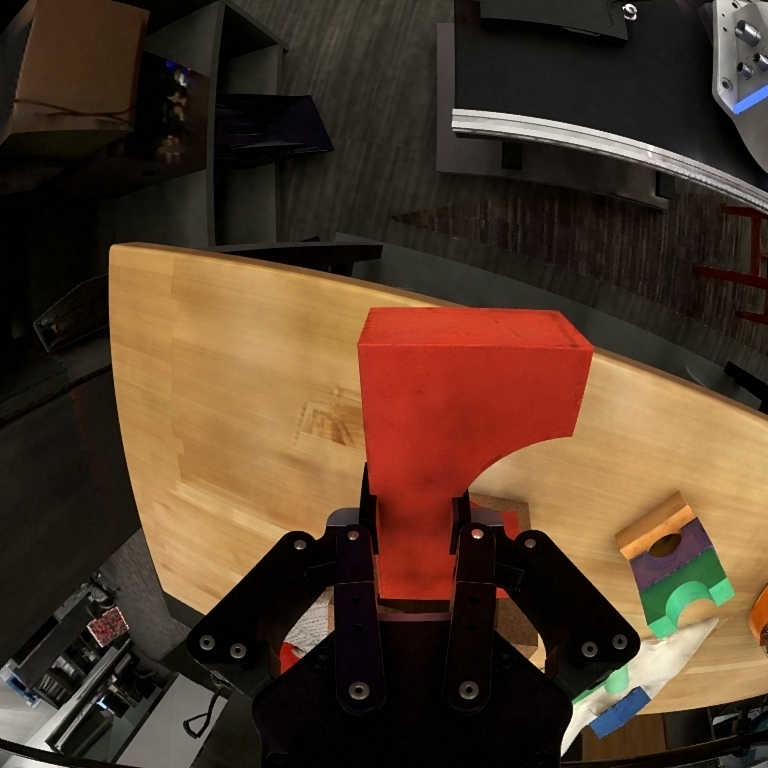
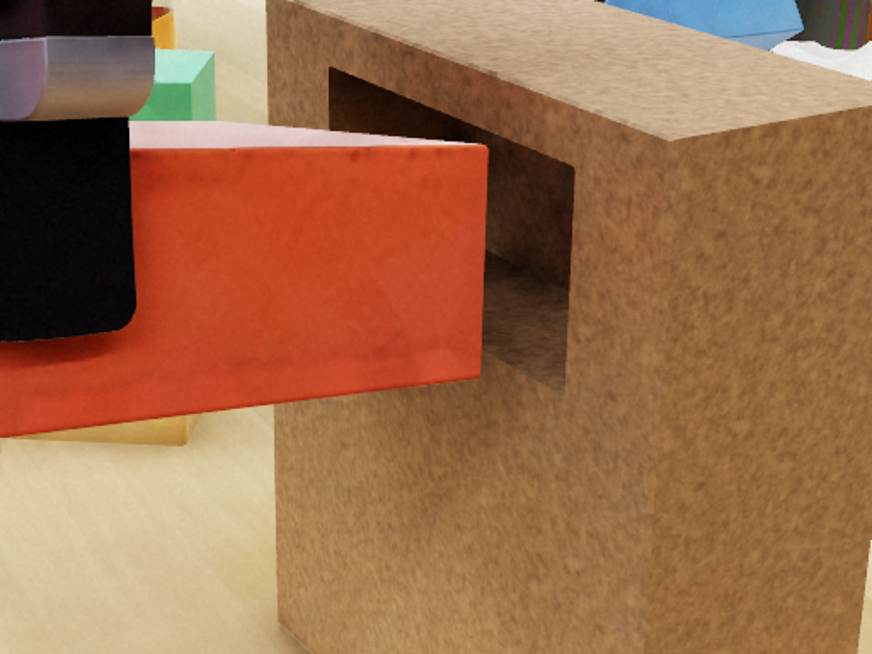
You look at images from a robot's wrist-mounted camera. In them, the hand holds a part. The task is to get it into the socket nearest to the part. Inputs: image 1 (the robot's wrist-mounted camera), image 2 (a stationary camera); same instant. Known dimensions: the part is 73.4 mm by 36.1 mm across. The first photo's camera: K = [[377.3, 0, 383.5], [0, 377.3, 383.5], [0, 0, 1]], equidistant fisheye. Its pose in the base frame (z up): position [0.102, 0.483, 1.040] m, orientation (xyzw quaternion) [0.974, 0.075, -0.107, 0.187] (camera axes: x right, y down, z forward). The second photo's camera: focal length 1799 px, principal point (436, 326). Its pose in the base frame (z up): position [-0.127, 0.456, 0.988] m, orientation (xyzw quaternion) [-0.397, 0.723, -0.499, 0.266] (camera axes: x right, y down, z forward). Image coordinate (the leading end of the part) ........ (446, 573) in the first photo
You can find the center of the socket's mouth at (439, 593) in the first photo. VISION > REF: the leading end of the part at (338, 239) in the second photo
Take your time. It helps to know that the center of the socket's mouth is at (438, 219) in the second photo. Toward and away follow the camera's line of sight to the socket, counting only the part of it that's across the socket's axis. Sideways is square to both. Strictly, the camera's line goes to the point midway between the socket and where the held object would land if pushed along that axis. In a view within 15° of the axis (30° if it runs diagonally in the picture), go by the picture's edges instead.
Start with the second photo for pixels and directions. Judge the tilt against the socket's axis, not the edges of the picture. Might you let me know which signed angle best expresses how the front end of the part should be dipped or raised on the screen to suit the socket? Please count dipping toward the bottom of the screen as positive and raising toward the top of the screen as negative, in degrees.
-6°
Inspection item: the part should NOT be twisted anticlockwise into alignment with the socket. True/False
True
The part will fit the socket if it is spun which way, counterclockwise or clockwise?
clockwise
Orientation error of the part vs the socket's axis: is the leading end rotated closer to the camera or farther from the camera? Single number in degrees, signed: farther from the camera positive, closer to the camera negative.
9
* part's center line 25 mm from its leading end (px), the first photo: (450, 549)
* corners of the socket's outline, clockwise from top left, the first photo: (386, 557), (499, 581), (497, 629), (370, 602)
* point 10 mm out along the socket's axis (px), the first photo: (442, 583)
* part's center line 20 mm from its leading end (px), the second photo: (238, 244)
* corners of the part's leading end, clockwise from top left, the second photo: (217, 120), (488, 144), (480, 379), (215, 317)
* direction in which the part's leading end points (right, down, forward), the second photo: [0.76, -0.07, 0.64]
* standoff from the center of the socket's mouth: 19.9 mm
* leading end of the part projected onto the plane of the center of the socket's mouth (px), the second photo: (437, 220)
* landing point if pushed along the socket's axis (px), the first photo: (439, 593)
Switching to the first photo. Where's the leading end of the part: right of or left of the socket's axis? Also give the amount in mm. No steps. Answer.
0.0 mm
